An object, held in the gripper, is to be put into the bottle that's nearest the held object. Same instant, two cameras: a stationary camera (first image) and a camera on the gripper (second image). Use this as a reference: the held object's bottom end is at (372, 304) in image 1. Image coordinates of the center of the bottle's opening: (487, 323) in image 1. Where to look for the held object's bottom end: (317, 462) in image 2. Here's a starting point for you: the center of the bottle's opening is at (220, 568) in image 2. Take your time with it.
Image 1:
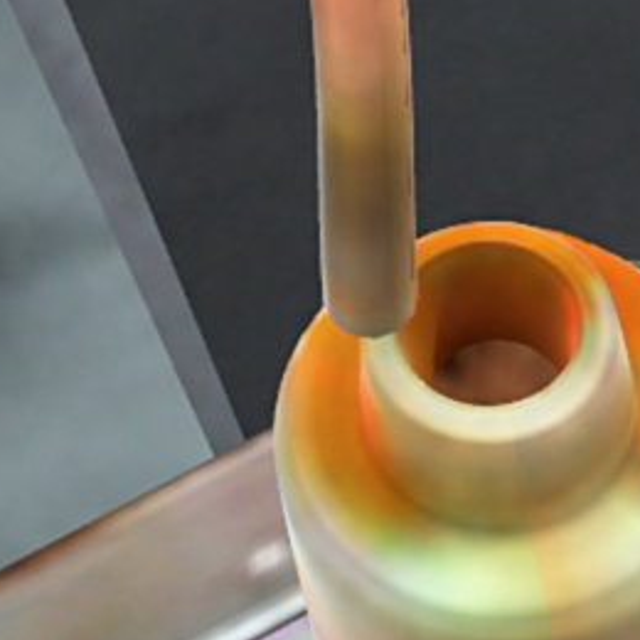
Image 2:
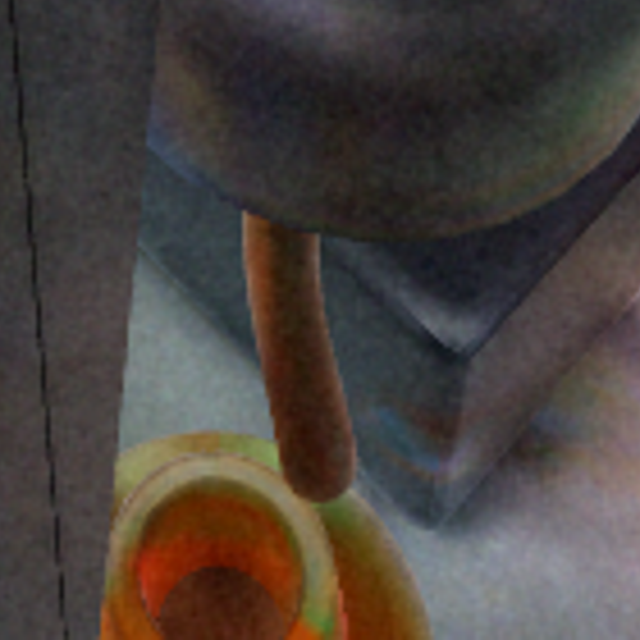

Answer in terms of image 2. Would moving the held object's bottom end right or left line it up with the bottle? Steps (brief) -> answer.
Bottom at (317, 462), bottle at (220, 568)
Gap along the axis ≈ 13.3 mm
Pushed straight in, it lands at (314, 530)
Its miss has a component of 93.9 px right
Scale that way ≈ 11.17 px/mm
Offset = 93.9 / 11.17 = 8.4 mm
Answer: Left

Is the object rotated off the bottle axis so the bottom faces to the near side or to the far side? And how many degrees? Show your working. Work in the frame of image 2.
If it were straight, the object would be seen about 23° from end-on
It's seen about 19° from end-on
Its rear end leans 23 - 19 = 4° to the near side, so its bottom points to the far side
Answer: Far side, 4°

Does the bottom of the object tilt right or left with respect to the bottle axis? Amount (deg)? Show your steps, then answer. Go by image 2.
Bottom at (317, 462)
50 mm back along its center line: (327, 201)
If it were straight, that would be at (332, 148)
The difference has a component of 5.1 px left
At about 13.87 px/mm, that's 5.1 / 13.87 = 0.4 mm
Its rear end leans asin(0.4 / 50) = 0° that way
Answer: 0°

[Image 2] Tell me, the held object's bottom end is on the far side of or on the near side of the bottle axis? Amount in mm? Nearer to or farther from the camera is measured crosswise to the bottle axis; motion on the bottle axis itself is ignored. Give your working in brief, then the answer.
Image 2: bottom at (317, 462), bottle at (220, 568)
Image 1: bottom at (372, 304), bottle at (487, 323)
Let g be the gap along the axis, d the offset away from image 2's camera, and s the offset to the right in image 2
s ≈ 8.4 mm
In image 2 it looks 7.9 mm out along the axis: 0.36 g + 0.93 d - 0.05 s = 7.9
In image 1 it looks 2.4 mm out along the axis: 0.46 g - 0.89 d - 0.05 s = 2.4
Solving: g = 13.4 mm, d = 3.8 mm
Answer: Far side, 3.8 mm
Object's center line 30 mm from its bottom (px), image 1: (315, 40)
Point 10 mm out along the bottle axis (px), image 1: (479, 262)
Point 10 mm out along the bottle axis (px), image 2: (219, 519)
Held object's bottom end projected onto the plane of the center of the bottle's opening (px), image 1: (391, 383)

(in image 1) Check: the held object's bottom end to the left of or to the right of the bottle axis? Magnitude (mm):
Left, 8.4 mm
